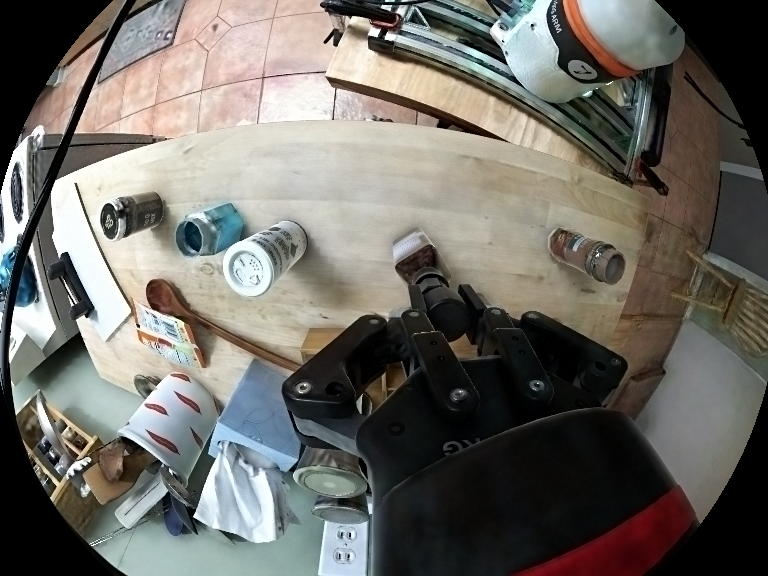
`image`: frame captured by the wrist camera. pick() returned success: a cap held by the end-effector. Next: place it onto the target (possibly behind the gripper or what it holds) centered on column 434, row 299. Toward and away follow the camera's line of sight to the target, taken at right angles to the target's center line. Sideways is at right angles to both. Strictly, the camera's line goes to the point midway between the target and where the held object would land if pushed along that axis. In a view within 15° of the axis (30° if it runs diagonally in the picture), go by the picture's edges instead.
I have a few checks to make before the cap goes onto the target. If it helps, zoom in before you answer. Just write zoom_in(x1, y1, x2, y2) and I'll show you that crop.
zoom_in(380, 240, 480, 340)
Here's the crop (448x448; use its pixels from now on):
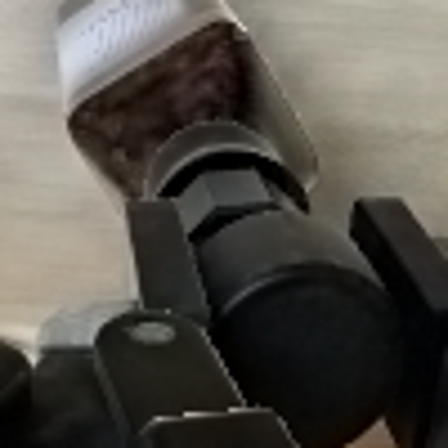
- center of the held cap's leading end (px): x=274, y=303
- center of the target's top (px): x=245, y=268
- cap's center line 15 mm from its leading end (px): x=297, y=357
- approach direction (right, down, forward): [0.00, -0.38, 0.92]
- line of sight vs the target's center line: 27°
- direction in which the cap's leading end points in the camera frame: [0.00, -0.37, 0.93]
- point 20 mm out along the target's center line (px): x=271, y=331
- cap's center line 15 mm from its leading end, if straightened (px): x=297, y=358
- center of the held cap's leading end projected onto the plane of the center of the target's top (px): x=248, y=243
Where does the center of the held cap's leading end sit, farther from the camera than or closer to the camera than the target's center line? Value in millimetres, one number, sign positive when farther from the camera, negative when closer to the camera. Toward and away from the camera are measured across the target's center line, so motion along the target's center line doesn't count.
-3.5
